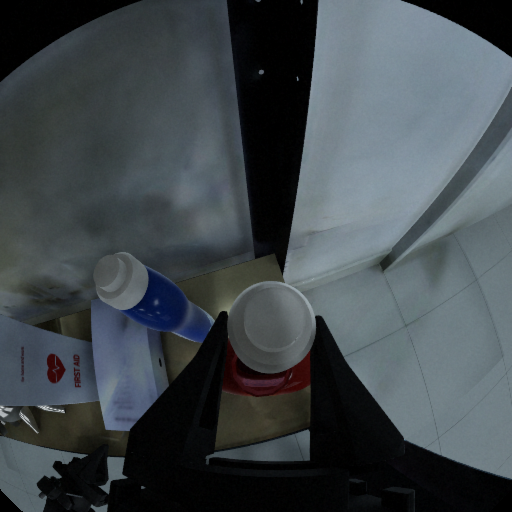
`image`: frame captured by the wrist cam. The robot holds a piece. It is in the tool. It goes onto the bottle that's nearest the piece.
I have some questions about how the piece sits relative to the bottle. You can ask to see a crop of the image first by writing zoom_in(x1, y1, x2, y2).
zoom_in(130, 240, 350, 460)
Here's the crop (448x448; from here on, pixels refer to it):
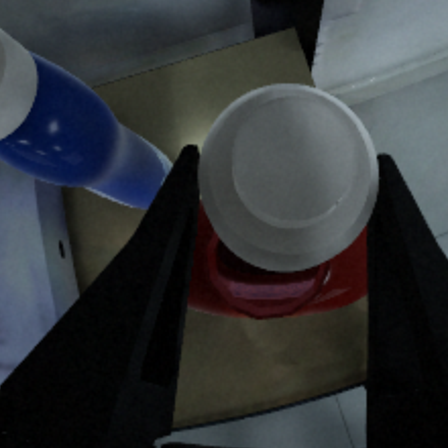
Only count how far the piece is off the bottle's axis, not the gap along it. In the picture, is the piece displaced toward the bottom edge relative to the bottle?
No
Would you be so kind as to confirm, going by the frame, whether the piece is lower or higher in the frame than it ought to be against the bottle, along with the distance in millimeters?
Higher, 20.5 mm
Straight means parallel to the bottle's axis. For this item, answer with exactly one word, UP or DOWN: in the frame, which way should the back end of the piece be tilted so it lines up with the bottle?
DOWN
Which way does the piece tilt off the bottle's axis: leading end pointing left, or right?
left
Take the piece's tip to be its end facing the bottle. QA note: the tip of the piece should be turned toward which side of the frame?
Right
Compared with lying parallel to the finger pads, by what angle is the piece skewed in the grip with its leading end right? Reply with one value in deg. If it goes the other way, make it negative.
0
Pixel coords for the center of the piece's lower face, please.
(285, 186)
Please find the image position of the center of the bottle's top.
(266, 257)
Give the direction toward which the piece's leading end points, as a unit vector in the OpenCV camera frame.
[0.01, 0.49, 0.87]
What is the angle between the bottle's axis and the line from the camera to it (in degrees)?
2
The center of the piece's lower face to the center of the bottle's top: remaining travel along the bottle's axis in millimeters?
Unclear from nearly end-on: probably 16 to 33 mm. A look from the side would settle it.
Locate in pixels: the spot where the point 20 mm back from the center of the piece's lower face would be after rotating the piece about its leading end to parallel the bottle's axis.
(286, 176)
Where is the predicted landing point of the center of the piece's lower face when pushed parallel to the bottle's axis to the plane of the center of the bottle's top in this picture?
(284, 194)
